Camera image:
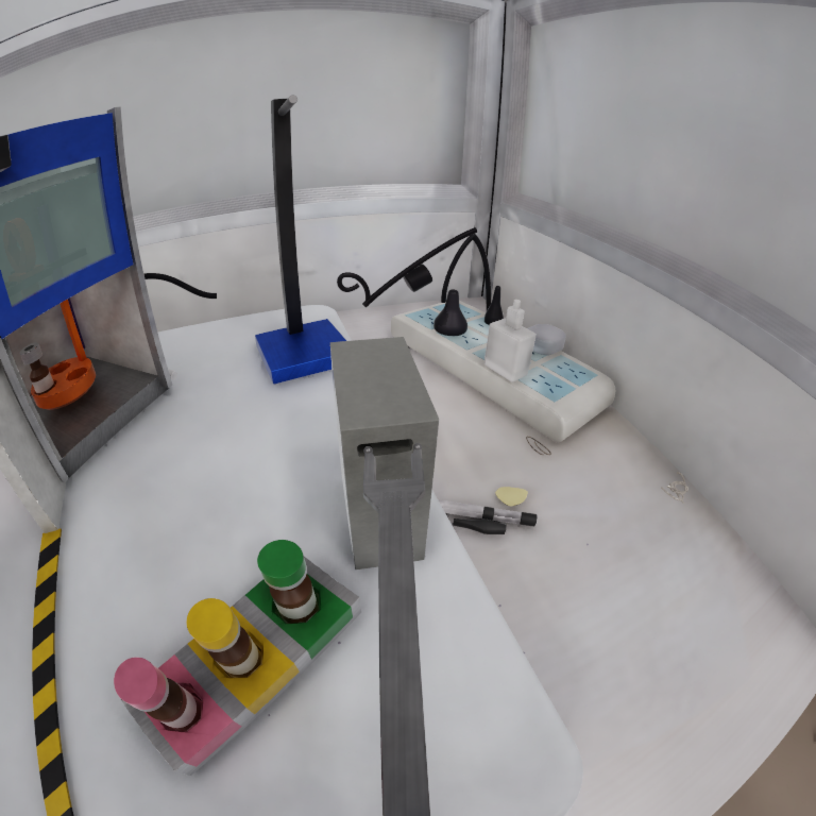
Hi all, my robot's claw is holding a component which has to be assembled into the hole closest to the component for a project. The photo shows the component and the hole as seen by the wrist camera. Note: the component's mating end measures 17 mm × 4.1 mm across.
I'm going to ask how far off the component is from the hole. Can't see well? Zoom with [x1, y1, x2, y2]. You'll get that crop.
[260, 300, 550, 590]
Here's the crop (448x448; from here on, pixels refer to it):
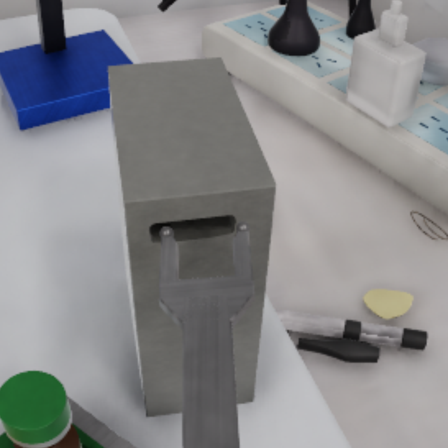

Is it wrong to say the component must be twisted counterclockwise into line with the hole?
Yes

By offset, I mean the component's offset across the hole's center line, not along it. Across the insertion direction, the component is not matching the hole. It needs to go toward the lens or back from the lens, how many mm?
Back from the lens, 10.4 mm.

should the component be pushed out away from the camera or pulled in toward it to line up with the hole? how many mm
pushed out away from the camera, 10.4 mm

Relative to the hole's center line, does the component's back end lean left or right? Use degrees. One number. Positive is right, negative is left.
-9

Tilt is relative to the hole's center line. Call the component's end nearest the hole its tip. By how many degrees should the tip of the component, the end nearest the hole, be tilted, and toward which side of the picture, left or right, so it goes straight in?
9° to the left

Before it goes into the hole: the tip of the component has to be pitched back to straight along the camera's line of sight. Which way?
Toward the lens

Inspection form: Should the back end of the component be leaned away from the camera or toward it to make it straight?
The back end should be leaned 2° away from the camera.

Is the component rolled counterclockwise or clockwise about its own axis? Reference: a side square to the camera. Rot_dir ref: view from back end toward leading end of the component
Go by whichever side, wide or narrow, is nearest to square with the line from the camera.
counterclockwise

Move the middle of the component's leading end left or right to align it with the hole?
left

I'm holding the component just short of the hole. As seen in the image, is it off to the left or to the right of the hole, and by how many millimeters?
To the right, 2.4 mm

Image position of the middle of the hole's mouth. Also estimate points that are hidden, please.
(192, 229)

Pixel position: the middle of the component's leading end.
(204, 227)

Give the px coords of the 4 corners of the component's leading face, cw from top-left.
(159, 222), (248, 216), (249, 231), (161, 237)

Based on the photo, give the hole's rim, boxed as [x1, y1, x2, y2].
[149, 215, 235, 242]

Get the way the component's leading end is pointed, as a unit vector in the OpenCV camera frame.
[-0.04, -0.60, 0.80]

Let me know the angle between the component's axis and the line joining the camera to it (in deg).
42°

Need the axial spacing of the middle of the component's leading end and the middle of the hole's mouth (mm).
11.4 mm

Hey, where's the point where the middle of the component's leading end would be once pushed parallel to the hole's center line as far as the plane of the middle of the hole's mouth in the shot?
(194, 190)

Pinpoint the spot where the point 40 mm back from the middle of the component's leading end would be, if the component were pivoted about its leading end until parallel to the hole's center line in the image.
(253, 403)

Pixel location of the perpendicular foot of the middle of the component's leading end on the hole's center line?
(202, 266)
